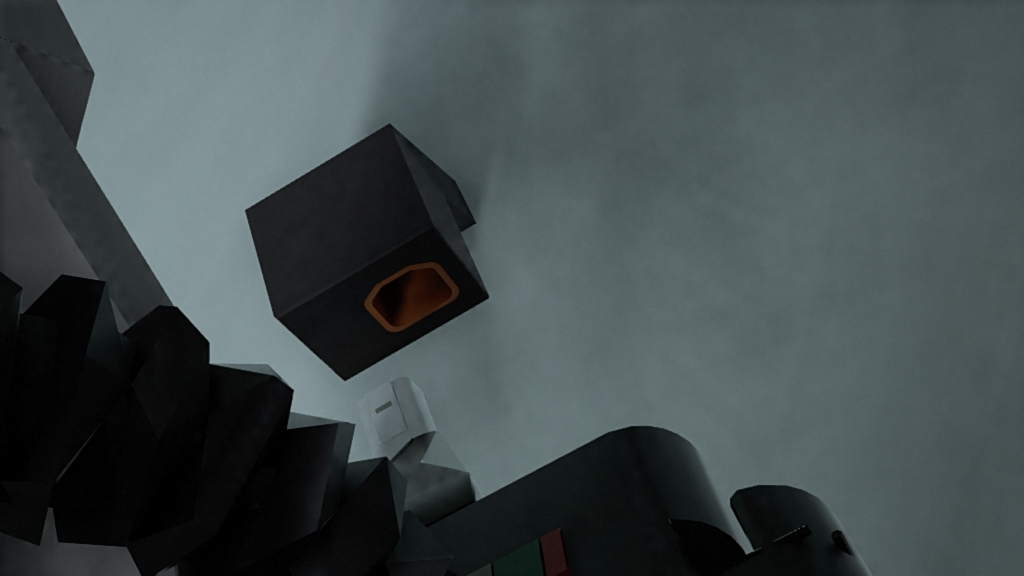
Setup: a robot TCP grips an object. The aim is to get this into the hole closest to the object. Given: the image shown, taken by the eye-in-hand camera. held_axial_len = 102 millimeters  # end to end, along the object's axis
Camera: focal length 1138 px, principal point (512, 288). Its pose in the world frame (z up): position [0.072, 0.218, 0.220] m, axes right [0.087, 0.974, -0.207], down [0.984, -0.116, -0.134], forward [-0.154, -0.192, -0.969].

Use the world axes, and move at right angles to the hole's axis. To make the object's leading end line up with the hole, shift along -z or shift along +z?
+z
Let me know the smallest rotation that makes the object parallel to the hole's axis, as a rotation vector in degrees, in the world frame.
[1, -3, 1]
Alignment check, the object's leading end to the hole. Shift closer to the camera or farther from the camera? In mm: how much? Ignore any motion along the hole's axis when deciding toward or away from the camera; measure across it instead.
closer, 13.2 mm
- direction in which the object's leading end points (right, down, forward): [-0.34, -0.73, 0.60]
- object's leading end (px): (389, 398)
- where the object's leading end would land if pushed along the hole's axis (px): (378, 364)
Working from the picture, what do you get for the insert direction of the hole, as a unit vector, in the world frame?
[-0.81, -0.36, -0.46]
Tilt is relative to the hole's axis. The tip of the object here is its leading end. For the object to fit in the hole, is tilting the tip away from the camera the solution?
Yes
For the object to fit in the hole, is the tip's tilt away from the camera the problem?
No
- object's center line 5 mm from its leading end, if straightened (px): (397, 421)
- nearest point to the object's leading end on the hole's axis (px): (425, 331)
